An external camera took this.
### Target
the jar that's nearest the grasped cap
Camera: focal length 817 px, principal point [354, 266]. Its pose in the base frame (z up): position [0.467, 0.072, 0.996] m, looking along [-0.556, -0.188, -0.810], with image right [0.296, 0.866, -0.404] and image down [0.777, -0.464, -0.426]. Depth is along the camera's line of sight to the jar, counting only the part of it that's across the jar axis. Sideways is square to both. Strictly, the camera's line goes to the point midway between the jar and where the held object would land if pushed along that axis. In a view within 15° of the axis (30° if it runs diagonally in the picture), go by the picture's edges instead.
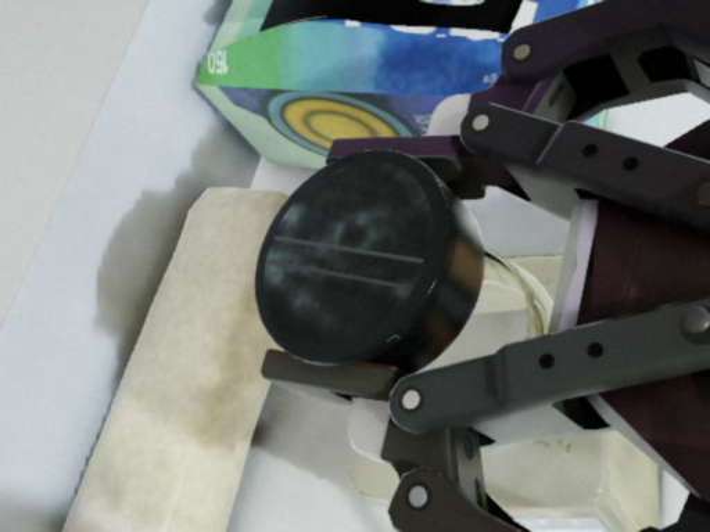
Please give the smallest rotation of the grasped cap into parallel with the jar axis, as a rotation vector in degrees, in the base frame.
[-8, 3, 0]

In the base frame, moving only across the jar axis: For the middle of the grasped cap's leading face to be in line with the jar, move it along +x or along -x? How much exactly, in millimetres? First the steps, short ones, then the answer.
Move right ≈ 2.0 mm, along [-0.29, 0.96, 0.00]
Move farther from the camera ≈ -14.4 mm, along [-0.96, -0.29, 0.00]
x: 2.0 × -0.29 + -14.4 × -0.96 = 13.2 mm
So: +x, 13.2 mm

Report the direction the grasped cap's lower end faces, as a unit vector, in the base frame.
[0.05, 0.14, -0.99]

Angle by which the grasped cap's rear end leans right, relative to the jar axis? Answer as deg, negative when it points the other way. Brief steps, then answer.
Lower end at [385, 280]
10 mm back along its center line: [364, 265]
If it were straight, that would be at [370, 263]
The difference has a component of 5.1 px left
At about 4.14 px/mm, that's 5.1 / 4.14 = 1.2 mm
Its rear end leans asin(1.2 / 10) = 7° that way, so its lower end points right
So: -7

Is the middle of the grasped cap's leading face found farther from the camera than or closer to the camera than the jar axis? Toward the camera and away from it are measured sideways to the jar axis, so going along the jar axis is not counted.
Farther

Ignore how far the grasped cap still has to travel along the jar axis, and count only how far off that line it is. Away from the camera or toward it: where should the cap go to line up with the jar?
Toward it

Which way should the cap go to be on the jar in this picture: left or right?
right

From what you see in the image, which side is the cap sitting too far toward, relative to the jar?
The left

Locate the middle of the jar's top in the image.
[436, 325]

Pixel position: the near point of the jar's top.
[498, 394]

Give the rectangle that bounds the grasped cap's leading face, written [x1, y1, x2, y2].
[297, 184, 485, 386]

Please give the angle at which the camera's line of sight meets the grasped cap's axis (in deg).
39°

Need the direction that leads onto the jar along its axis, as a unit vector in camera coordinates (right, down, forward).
[0.40, 0.43, 0.81]

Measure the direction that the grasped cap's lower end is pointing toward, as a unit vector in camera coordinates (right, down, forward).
[0.54, 0.39, 0.75]

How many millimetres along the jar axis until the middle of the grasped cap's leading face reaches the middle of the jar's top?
8.6 mm

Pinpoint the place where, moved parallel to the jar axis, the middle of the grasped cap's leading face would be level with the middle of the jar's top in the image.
[398, 294]
